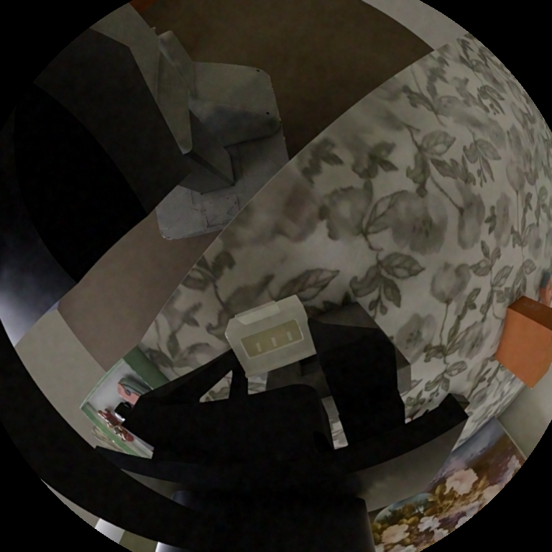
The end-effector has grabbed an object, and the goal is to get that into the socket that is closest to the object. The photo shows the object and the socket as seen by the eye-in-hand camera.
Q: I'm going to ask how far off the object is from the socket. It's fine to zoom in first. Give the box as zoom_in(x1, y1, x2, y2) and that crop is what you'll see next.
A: zoom_in(180, 260, 430, 510)
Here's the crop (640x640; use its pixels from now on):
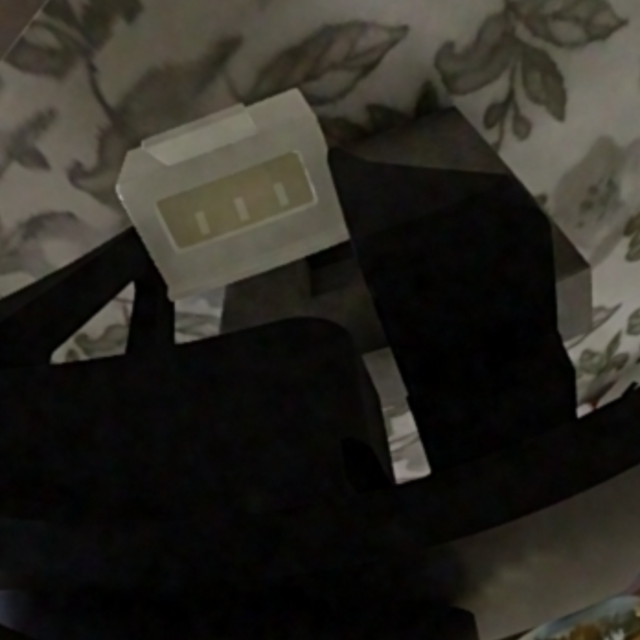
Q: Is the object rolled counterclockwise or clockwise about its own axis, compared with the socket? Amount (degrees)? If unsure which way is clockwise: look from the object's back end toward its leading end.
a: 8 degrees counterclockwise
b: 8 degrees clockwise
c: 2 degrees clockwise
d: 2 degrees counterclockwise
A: a
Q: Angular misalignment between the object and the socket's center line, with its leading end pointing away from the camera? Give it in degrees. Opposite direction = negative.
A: 0
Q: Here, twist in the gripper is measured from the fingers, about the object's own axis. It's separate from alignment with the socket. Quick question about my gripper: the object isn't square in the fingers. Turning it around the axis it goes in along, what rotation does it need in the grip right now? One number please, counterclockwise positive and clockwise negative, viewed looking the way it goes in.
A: -8°
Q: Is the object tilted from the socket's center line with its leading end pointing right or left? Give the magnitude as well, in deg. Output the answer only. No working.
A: 1 degree left
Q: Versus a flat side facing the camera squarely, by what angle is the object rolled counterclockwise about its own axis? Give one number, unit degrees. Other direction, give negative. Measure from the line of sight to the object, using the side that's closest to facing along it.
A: -7
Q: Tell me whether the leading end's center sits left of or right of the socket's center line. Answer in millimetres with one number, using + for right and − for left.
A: -32
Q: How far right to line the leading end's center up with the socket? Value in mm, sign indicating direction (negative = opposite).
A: 32
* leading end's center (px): (258, 247)
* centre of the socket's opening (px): (389, 238)
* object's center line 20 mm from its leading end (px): (230, 183)
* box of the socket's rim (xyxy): [294, 180, 499, 301]
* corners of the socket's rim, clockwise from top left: (294, 239), (465, 180), (499, 232), (297, 301)
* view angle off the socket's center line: 54 degrees
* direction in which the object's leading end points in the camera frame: [0.35, 0.92, 0.19]
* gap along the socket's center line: 13 mm
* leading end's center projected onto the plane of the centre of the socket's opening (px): (275, 282)
